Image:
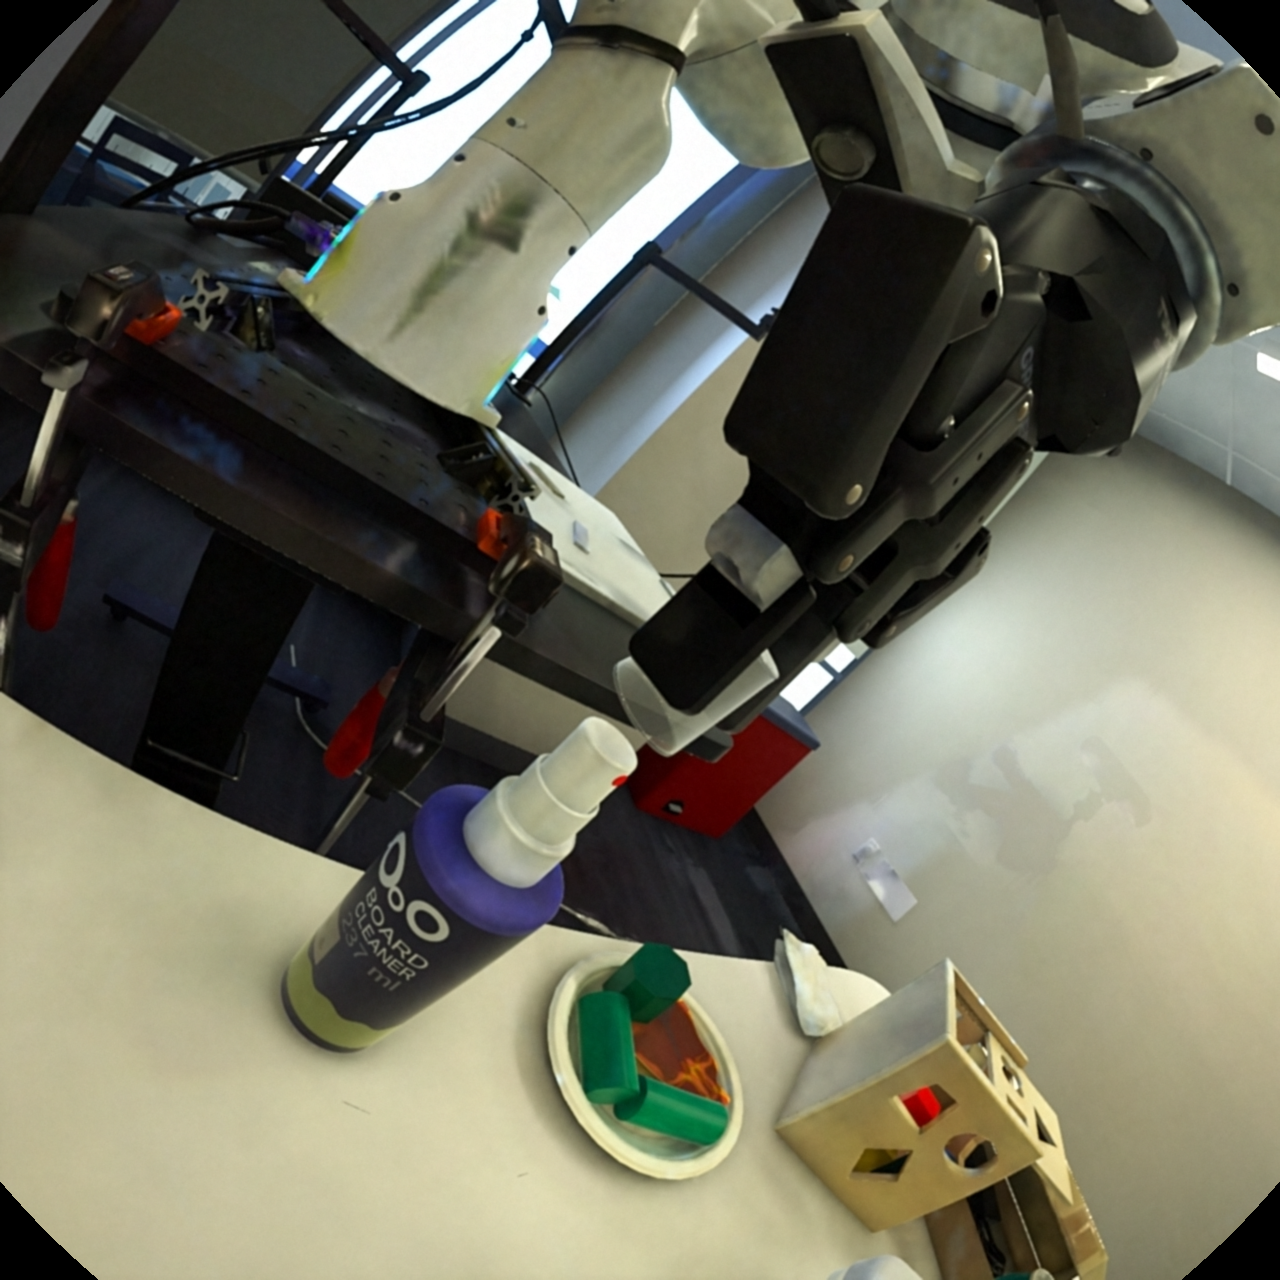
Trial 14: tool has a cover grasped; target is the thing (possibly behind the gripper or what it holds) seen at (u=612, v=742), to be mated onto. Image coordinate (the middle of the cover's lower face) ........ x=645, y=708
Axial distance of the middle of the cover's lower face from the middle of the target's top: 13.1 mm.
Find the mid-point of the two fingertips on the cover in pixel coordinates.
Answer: x=680, y=691

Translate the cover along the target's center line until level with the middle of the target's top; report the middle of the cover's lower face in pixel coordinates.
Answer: x=609, y=743

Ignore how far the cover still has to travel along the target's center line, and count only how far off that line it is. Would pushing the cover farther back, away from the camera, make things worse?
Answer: No

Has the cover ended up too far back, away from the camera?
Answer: No

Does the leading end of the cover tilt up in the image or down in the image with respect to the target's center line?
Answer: Up

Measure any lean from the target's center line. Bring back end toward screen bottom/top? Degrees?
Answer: Toward screen top, 13°
